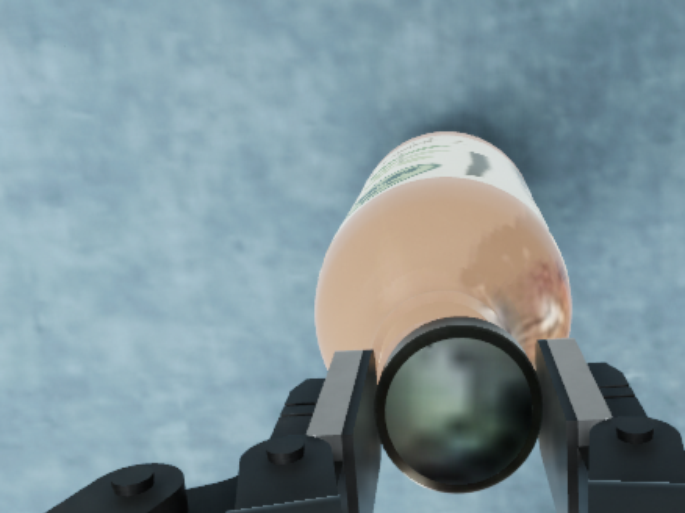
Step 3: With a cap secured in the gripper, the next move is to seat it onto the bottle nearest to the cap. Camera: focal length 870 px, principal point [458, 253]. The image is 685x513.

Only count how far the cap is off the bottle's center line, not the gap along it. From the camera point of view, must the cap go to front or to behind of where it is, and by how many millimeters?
To behind, 0.7 mm
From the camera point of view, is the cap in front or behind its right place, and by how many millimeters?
In front, 0.7 mm
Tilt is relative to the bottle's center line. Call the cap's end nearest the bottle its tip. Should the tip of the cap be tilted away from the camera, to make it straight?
No
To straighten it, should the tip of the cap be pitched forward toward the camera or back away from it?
The tip should be pitched forward toward the camera.
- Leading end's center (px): [457, 393]
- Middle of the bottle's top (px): [442, 381]
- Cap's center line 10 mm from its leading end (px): [457, 404]
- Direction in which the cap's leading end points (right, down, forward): [0.01, -0.04, 1.00]
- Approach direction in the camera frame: [-0.01, -0.23, 0.97]
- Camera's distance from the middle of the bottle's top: 17.5 cm
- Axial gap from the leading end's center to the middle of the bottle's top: 8.0 mm
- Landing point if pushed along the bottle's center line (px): [457, 378]
